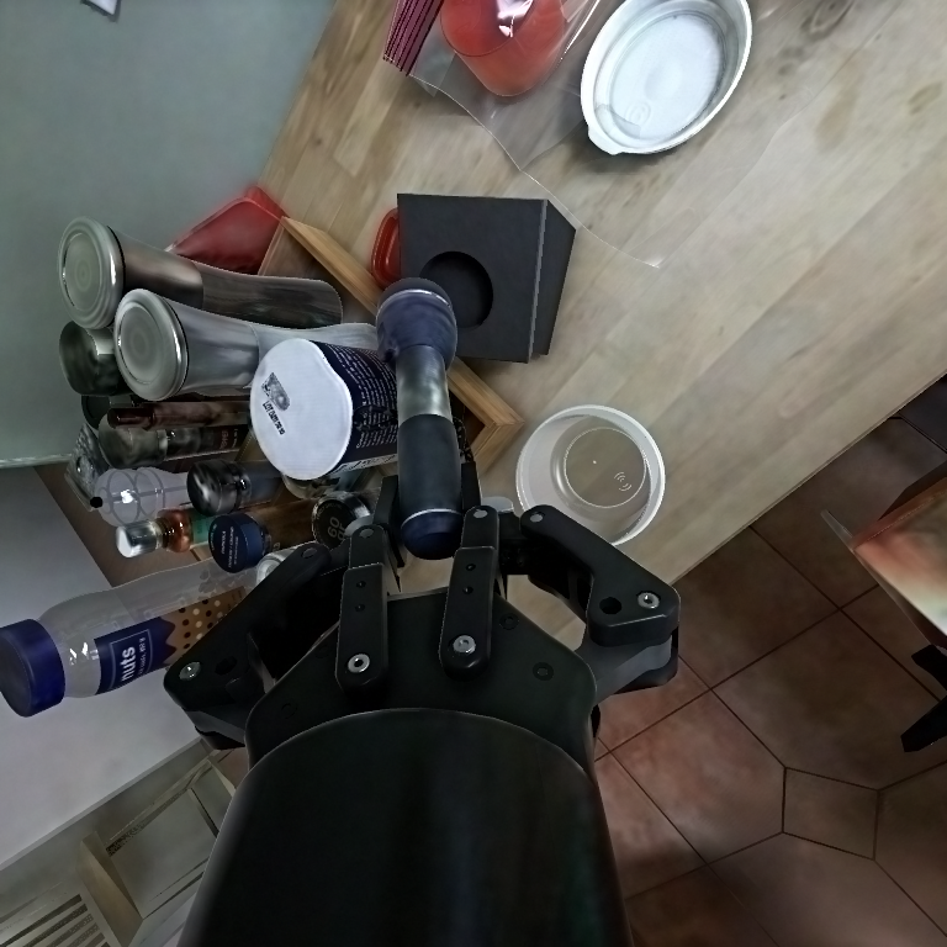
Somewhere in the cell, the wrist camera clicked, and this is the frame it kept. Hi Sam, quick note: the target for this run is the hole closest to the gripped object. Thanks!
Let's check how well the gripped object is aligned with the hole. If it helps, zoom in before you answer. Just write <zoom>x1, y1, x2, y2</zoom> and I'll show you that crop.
<zoom>80, 130, 510, 560</zoom>
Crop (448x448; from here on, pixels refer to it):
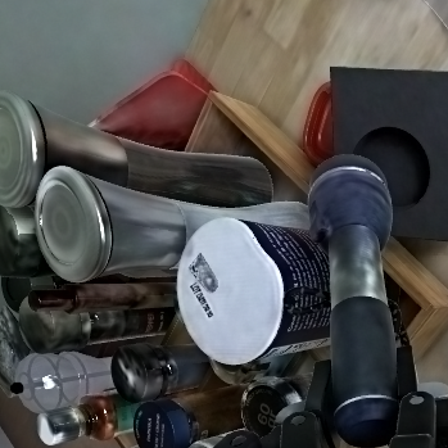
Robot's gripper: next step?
Tilt the gripped object's rear end 18 degrees left and 22 degrees up in the image, pivoting on its leading end. Move the gripped object 12.8 mm right and 2.6 mm up in the image. Then push it straight in.
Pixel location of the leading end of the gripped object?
(349, 189)
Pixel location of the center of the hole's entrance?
(389, 171)
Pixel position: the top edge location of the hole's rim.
(388, 126)
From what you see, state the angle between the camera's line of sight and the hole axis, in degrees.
18
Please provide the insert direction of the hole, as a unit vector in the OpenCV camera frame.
[0.21, -0.50, 0.84]
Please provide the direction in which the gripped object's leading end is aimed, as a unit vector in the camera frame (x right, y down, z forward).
[-0.12, -0.79, 0.60]
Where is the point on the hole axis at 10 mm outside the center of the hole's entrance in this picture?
(385, 174)
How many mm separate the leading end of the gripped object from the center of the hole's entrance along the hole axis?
Can't tell exactly at this size: about 30 to 64 mm. A closer look would settle it.
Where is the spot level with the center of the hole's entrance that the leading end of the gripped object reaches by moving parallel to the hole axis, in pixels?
(369, 175)
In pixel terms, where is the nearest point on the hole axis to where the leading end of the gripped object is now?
(371, 185)
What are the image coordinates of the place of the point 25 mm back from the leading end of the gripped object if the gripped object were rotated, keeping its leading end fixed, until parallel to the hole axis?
(333, 200)
